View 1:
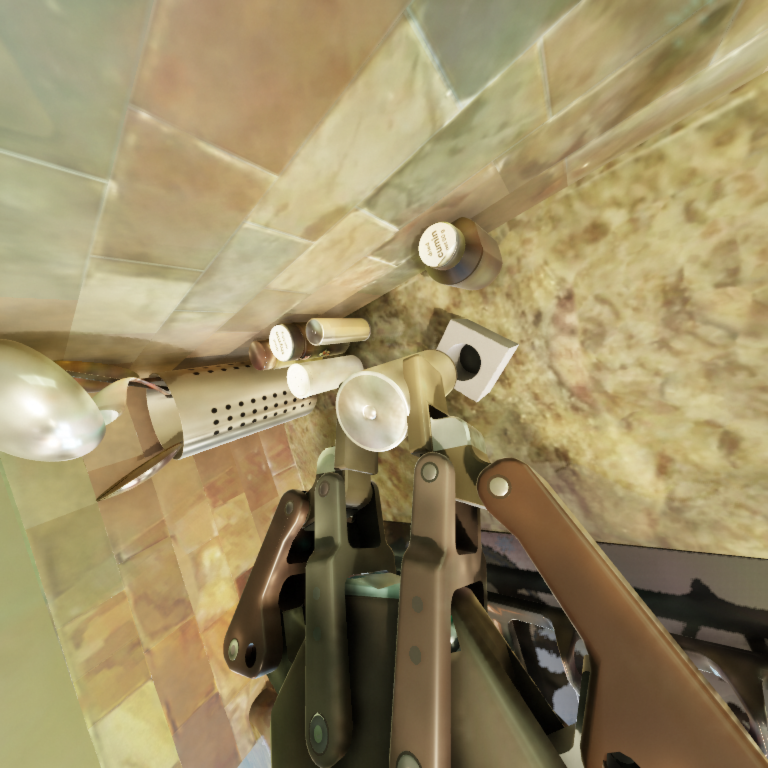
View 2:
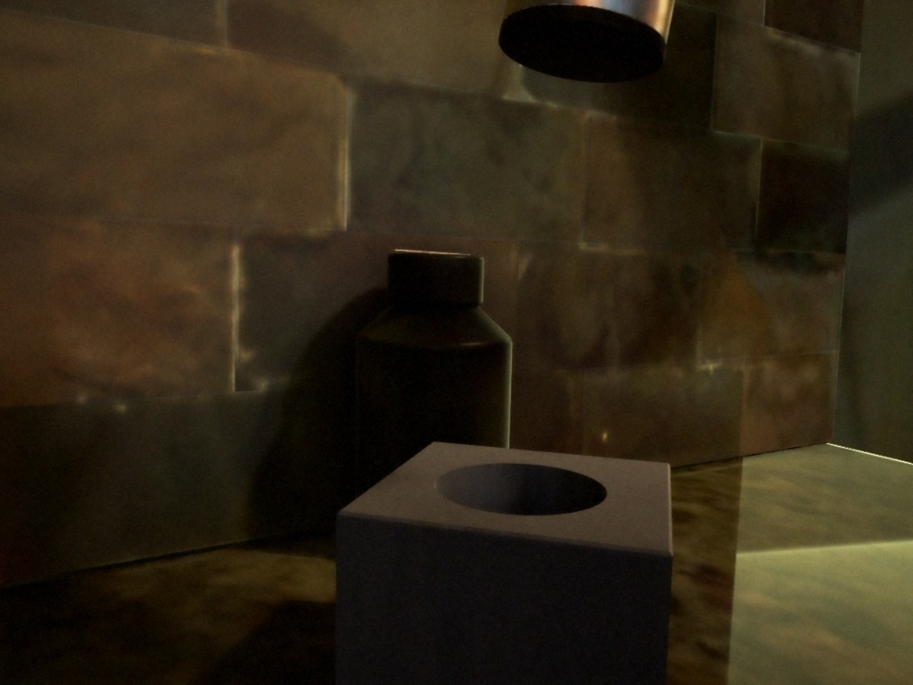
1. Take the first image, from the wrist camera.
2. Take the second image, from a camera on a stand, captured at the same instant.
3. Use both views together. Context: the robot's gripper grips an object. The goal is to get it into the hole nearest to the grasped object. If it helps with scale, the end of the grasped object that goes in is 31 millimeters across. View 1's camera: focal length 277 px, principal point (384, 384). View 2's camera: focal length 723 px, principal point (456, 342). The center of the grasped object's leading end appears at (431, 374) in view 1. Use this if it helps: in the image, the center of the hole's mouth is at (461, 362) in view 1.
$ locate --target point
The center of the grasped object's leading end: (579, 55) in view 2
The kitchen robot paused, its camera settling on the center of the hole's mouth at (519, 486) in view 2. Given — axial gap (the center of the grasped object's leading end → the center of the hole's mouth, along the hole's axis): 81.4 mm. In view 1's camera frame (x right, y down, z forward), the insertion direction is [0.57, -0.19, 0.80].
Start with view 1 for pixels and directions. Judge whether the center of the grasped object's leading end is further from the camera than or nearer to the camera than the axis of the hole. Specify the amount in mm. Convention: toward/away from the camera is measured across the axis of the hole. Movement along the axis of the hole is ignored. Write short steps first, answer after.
View 1: leading end at (431, 374), hole at (461, 362)
View 2: leading end at (579, 55), hole at (519, 486)
Let g be the gap along the axis, d the offset away from view 1's camera, and s the offset downward in view 1
s ≈ 0.5 mm
In view 1 it looks 19.0 mm out along the axis: 0.35 g + 0.94 d = 19.0
In view 2 it looks 79.7 mm out along the axis: 0.96 g - 0.18 d - 0.23 s = 79.7
Solving: g = 81.3 mm, d = -10.0 mm
Answer: nearer, 10.0 mm
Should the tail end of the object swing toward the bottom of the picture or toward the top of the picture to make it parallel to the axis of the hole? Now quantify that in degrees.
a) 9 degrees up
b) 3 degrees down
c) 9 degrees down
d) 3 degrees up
d
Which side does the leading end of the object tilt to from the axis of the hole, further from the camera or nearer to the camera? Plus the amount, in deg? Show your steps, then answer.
Leading end at (431, 374)
50 mm back along its center line: (400, 393)
If it were straight, that would be at (385, 391)
The difference has a component of 12.6 px nearer to the camera
At about 1.76 px/mm, that's 12.6 / 1.76 = 7.2 mm
Its tail end leans asin(7.2 / 50) = 8° that way, so its leading end points further from the camera
Answer: further, 8 degrees
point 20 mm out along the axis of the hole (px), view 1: (453, 365)
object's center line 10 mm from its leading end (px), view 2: (589, 1)
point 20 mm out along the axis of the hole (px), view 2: (523, 383)
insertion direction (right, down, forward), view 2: [-0.02, 0.99, 0.10]
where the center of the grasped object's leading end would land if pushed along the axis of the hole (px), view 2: (562, 479)
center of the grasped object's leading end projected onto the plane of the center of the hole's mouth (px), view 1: (473, 358)
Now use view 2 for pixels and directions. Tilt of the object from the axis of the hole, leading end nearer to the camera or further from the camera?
nearer
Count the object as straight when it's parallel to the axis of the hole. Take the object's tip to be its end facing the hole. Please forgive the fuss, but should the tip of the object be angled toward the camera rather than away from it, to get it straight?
No
